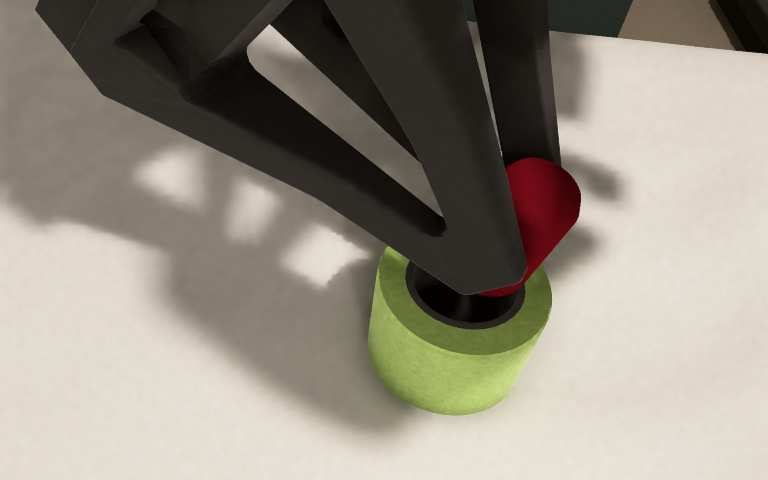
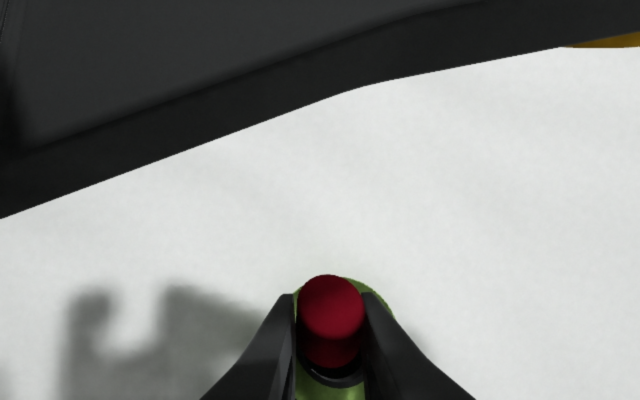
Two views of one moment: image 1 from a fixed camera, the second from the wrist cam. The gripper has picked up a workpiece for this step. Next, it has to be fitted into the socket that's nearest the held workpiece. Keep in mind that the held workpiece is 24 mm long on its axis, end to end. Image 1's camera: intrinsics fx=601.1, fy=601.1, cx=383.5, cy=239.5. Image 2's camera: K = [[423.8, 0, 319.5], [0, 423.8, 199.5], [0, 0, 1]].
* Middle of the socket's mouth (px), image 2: x=336, y=341
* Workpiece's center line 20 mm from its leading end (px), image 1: x=530, y=202
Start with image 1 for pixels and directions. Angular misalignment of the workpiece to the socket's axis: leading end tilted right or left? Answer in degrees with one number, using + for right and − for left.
-12
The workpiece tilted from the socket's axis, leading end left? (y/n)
Yes
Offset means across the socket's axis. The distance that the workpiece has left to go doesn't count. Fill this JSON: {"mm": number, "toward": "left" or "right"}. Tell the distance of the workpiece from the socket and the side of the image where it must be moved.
{"mm": 2.5, "toward": "left"}
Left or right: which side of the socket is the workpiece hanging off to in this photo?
right
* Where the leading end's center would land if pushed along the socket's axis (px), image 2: x=326, y=334
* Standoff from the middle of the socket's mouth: 5.4 mm
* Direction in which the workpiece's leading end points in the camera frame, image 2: [-0.08, 0.54, 0.84]
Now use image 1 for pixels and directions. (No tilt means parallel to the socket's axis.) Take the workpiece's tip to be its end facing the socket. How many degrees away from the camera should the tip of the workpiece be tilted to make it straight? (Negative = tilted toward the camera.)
-6°
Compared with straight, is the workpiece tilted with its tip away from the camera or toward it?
It's tilted with its tip away from the camera.
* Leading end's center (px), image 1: x=485, y=259
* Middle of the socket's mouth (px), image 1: x=465, y=279
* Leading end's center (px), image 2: x=328, y=333
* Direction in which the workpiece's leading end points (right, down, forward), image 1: [-0.26, 0.52, 0.81]
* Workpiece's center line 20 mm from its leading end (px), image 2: x=336, y=309
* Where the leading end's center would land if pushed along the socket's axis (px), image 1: x=479, y=276
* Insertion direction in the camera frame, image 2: [-0.04, 0.34, 0.94]
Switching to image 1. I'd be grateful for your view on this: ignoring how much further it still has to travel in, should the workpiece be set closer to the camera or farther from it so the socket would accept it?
closer
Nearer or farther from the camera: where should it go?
nearer
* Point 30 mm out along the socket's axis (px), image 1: x=500, y=169
